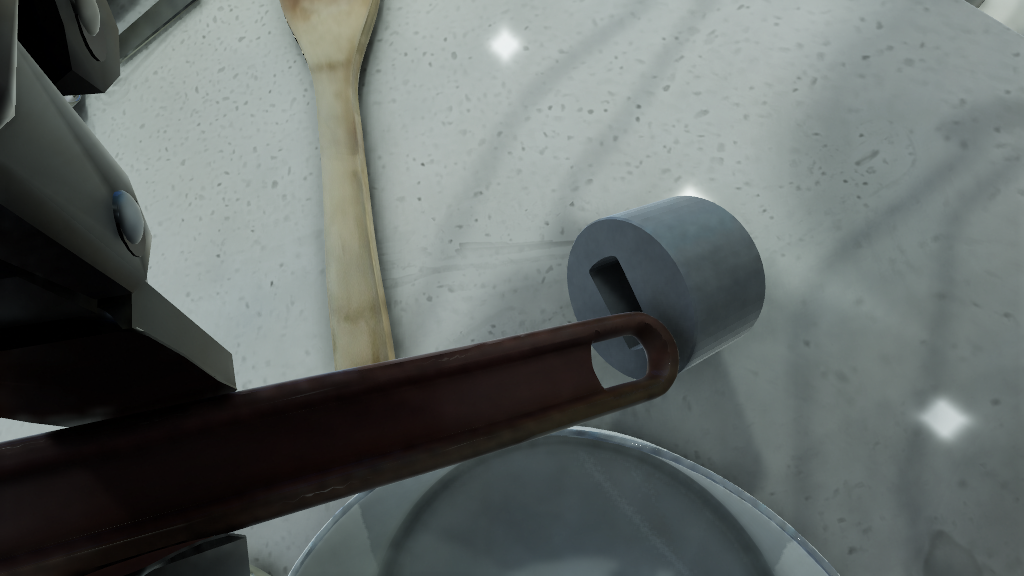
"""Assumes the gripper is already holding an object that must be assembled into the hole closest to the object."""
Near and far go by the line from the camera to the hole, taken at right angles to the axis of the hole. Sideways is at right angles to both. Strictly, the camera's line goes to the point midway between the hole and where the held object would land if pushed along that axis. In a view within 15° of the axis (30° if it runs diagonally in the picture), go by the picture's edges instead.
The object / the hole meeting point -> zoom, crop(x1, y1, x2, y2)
crop(270, 70, 760, 560)
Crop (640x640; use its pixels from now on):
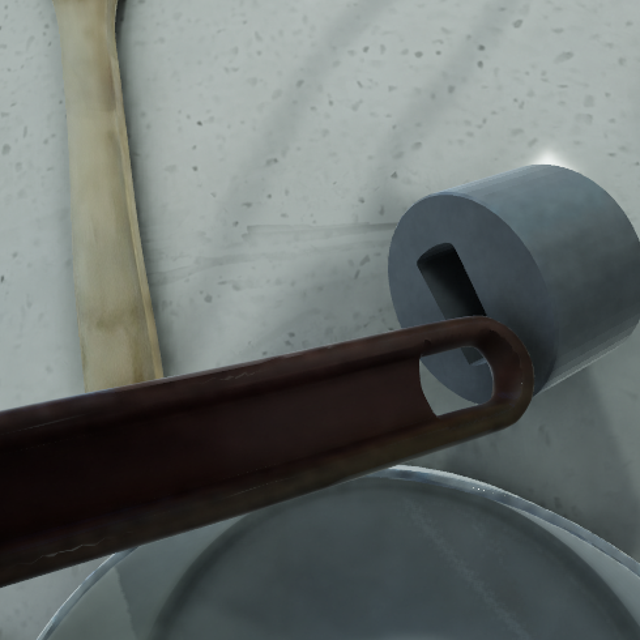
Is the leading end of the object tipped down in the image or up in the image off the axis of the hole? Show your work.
Leading end at (522, 361)
50 mm back along its center line: (270, 424)
If it were straight, that would be at (291, 484)
The difference has a component of 63.3 px up in the image
At about 7.05 px/mm, that's 63.3 / 7.05 = 9.0 mm
Its tail end leans asin(9.0 / 50) = 10° that way, so its leading end points down in the image
So: Down
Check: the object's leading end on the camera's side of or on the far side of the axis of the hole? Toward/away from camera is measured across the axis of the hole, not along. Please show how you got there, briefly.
Leading end at (522, 361), hole at (459, 303)
Gap along the axis ≈ 3.1 mm
Pushed straight in, it lands at (533, 355)
Its miss has a component of 40.2 px towards the camera
Scale that way ≈ 3.53 px/mm
Offset = 40.2 / 3.53 = 11.4 mm
So: Camera's side
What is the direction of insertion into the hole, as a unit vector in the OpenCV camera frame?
[0.82, -0.29, 0.48]
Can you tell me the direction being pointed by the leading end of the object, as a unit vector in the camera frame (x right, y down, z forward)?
[0.89, -0.13, 0.44]
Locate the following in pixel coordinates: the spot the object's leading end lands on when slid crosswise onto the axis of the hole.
(448, 307)
